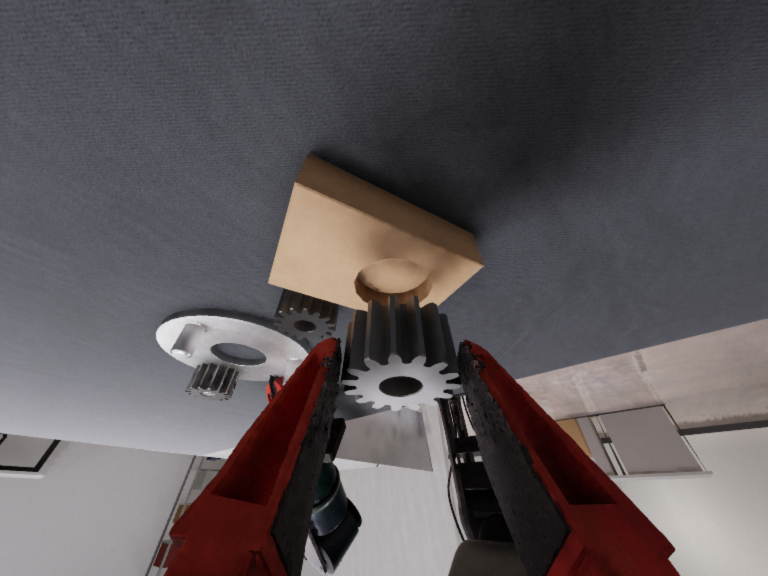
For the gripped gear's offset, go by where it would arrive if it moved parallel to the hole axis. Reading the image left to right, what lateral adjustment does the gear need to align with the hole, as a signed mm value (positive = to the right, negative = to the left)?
-1.9 mm

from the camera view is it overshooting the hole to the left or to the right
to the right

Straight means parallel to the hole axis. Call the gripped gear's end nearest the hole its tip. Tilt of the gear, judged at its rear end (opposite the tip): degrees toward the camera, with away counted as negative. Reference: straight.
6°

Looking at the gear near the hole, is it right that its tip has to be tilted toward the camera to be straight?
Yes

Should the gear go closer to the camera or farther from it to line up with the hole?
Farther

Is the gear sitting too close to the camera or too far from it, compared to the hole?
Too close

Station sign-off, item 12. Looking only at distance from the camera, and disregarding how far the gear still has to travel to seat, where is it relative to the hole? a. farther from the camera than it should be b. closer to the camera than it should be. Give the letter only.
b
